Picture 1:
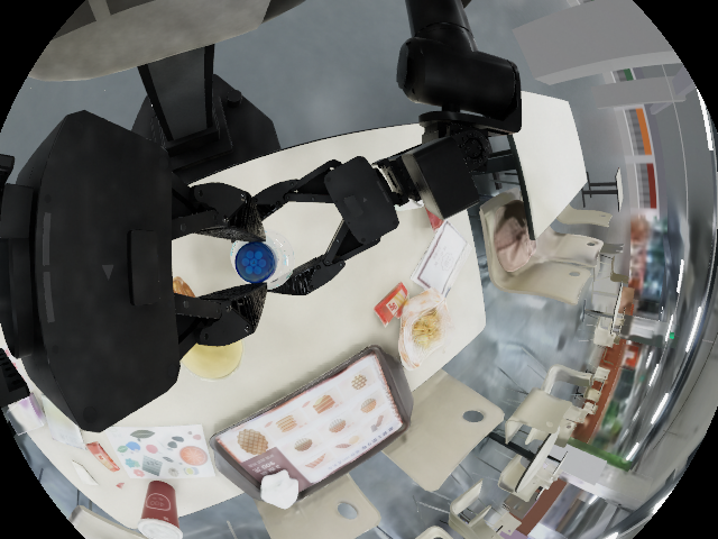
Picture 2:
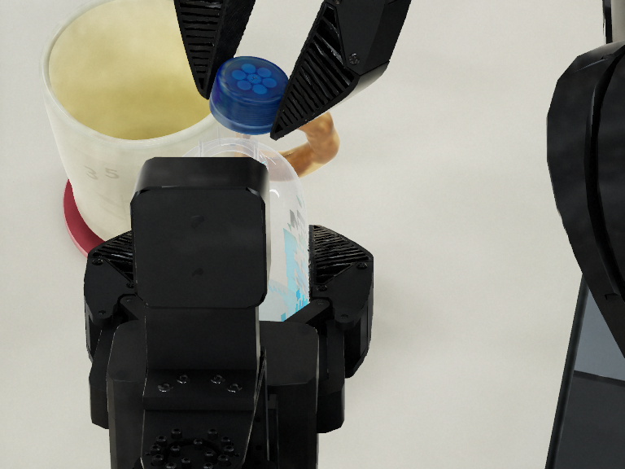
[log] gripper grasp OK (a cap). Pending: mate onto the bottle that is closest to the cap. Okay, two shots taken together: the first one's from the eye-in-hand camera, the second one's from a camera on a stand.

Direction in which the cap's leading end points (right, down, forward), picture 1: [-0.19, -0.04, 0.98]
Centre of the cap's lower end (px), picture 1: (258, 262)
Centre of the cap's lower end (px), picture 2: (246, 109)
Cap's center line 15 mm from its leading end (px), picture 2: (253, 81)
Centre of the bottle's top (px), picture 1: (271, 261)
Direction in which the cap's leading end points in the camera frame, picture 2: [-0.20, 0.71, 0.67]
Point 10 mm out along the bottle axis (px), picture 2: (226, 135)
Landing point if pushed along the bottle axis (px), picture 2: (247, 128)
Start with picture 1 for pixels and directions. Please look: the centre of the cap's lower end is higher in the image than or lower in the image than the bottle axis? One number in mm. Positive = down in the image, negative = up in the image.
-0.6
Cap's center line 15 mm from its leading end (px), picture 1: (254, 262)
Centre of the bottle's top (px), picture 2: (227, 149)
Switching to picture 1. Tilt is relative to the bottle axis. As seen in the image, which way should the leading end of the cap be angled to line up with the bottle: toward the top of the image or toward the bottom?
top
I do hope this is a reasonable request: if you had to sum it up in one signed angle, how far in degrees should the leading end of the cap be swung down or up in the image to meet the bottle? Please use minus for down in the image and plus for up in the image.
+3.0°
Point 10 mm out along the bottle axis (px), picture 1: (273, 262)
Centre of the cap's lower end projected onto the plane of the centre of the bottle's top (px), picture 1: (256, 261)
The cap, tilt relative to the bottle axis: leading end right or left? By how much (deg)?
Right, 17.7°
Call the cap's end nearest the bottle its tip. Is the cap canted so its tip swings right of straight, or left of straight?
Right
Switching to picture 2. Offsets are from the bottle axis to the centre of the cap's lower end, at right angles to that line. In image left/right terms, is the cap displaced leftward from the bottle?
No
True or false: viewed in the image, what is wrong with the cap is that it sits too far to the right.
True
